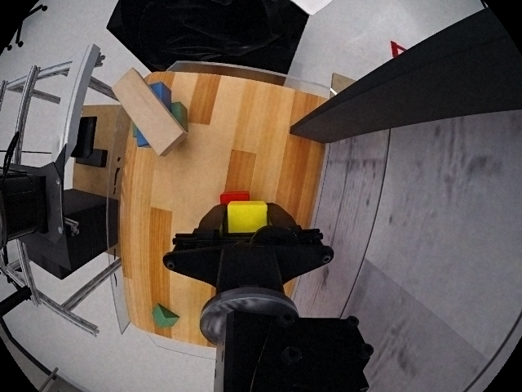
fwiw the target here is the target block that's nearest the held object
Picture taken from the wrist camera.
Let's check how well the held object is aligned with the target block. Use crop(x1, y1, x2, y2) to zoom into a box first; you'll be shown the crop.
crop(200, 170, 300, 270)
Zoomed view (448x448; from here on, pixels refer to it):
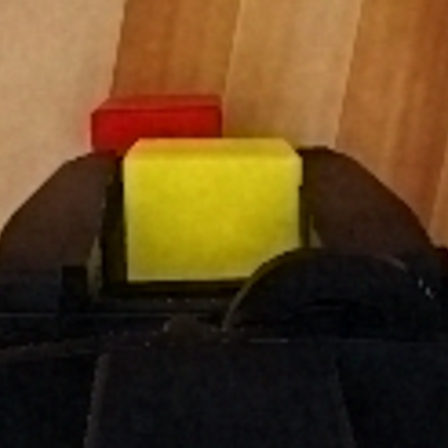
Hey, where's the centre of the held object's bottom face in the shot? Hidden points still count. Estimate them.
(211, 212)
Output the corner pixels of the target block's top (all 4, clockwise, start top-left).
(89, 111), (220, 106), (225, 233), (97, 237)
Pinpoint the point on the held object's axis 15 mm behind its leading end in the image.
(212, 226)
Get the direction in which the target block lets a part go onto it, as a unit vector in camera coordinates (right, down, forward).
[-0.07, -0.13, 0.99]
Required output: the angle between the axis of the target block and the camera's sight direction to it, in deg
12
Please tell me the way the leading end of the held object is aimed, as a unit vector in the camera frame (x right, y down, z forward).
[-0.08, -0.07, 0.99]
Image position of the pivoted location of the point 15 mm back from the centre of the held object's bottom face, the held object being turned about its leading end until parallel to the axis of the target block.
(211, 231)
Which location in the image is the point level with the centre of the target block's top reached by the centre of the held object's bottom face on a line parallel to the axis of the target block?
(210, 185)
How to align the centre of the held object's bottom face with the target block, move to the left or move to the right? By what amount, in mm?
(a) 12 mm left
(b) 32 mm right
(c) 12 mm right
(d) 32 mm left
a
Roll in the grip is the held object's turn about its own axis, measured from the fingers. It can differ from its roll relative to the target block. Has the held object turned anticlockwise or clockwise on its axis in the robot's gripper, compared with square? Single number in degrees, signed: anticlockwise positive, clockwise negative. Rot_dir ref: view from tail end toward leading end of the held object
-2
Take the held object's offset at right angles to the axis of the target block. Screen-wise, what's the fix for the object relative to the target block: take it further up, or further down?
Take it further up on the screen.
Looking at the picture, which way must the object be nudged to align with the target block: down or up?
Up
